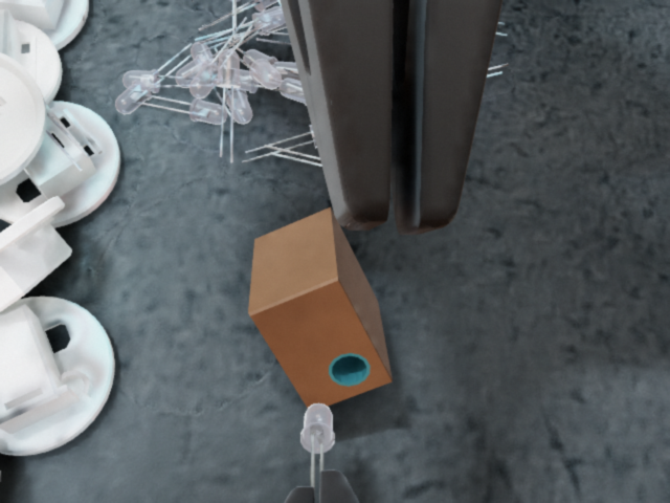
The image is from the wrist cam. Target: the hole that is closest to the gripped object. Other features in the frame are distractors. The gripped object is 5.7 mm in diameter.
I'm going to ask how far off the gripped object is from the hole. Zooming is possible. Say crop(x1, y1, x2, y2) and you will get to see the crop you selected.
crop(220, 243, 480, 503)
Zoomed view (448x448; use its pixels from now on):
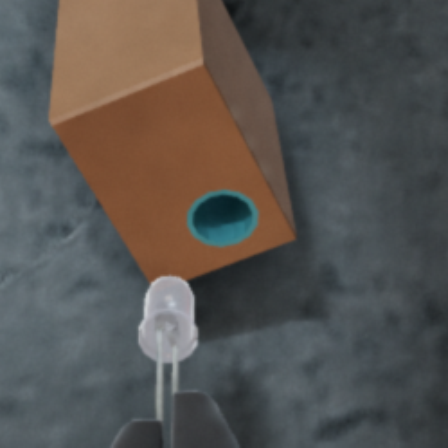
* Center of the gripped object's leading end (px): (170,287)
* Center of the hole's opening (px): (222,218)
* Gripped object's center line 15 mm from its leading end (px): (165,382)
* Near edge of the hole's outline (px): (221,194)
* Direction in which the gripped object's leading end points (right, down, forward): [0.01, -0.38, 0.93]
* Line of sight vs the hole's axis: 39 degrees
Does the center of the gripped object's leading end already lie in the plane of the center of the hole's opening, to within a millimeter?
No
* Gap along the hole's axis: 7.1 mm
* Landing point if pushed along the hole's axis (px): (168,241)
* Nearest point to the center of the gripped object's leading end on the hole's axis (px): (227,263)
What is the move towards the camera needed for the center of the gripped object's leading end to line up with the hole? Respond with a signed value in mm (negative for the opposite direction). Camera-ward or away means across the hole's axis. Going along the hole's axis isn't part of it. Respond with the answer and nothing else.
2.4
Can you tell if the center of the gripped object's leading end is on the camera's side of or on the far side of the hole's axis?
Far side
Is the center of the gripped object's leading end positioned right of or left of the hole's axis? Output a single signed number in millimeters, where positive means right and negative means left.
-6.0
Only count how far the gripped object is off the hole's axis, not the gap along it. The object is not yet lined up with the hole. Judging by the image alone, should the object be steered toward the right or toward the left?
Toward the right
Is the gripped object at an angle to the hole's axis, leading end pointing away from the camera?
Yes
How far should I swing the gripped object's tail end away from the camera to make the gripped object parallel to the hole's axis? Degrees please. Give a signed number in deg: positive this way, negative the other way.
8
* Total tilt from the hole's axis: 9 degrees
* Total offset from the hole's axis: 6.4 mm
